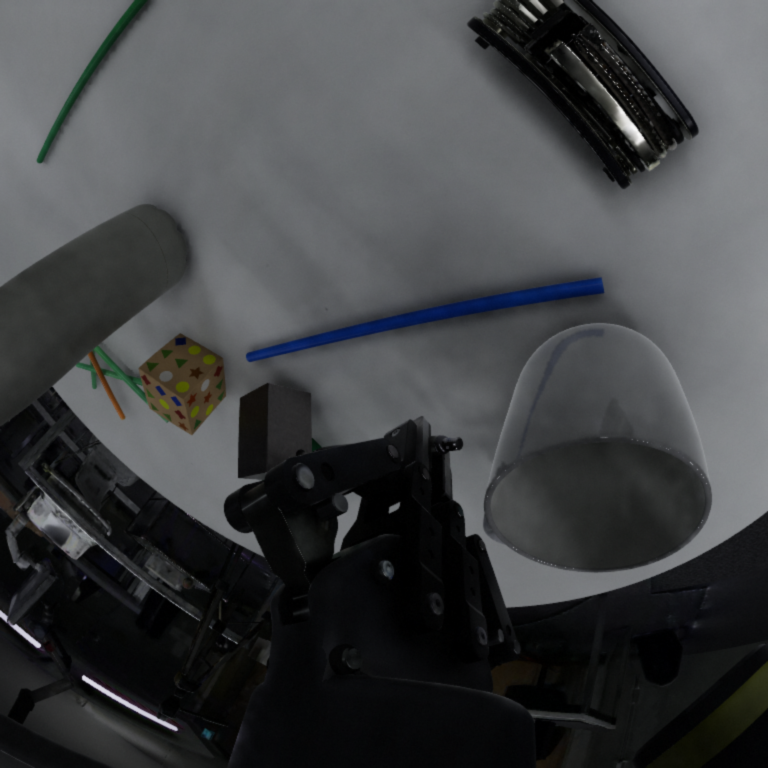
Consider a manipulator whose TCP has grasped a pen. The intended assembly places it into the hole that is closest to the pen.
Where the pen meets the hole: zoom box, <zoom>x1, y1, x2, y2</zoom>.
<zoom>250, 410, 350, 510</zoom>
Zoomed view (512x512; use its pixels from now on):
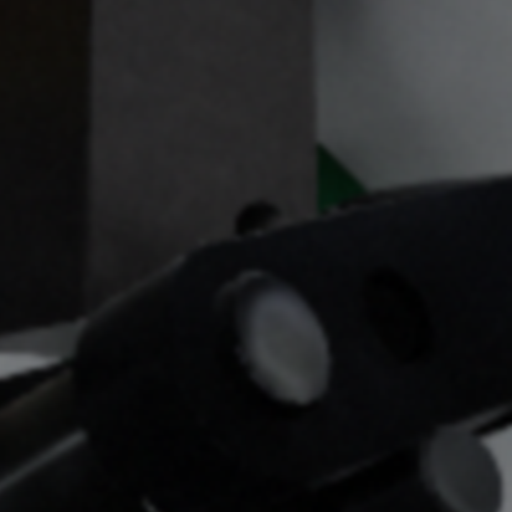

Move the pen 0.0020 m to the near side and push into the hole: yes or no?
No. Swing the pen's rear end 5° toward the top of the picture and 13° to the far side, pivoting on its leading end. Then make that move, and push it straight in.
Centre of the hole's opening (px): (263, 236)
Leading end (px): (329, 219)
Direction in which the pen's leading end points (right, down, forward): [-0.59, 0.17, 0.79]
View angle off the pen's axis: 26°
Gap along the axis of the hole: 0.0129 m
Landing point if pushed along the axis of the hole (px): (274, 232)
